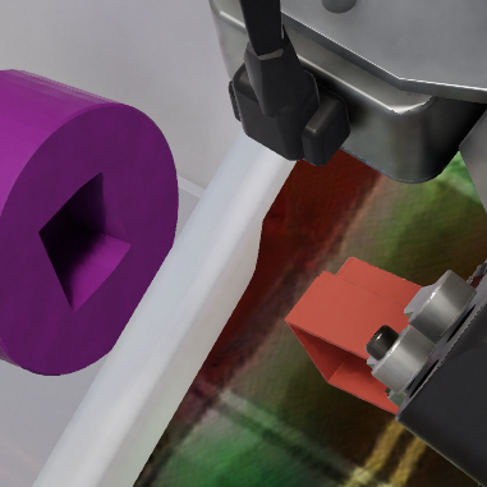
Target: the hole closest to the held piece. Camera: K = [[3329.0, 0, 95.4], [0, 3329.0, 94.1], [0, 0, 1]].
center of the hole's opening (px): (86, 240)
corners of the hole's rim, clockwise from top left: (99, 167), (133, 249), (73, 314), (38, 232)
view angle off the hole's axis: 51 deg
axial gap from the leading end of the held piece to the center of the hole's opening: 64 mm
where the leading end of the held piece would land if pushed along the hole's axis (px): (95, 227)
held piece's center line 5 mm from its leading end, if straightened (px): (352, 323)
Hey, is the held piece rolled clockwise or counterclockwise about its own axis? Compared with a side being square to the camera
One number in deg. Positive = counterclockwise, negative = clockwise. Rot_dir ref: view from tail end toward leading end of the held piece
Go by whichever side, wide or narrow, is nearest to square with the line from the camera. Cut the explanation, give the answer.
-21
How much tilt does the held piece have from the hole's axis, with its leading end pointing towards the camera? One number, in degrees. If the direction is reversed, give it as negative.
-3
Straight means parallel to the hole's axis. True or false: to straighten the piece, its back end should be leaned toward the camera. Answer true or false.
false
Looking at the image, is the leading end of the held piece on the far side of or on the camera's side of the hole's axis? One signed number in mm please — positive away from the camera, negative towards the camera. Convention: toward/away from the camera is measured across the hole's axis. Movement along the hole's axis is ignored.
1
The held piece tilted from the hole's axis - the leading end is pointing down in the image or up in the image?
up
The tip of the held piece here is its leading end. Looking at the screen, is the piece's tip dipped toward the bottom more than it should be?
No
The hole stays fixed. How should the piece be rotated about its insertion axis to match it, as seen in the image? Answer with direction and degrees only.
clockwise 11 degrees
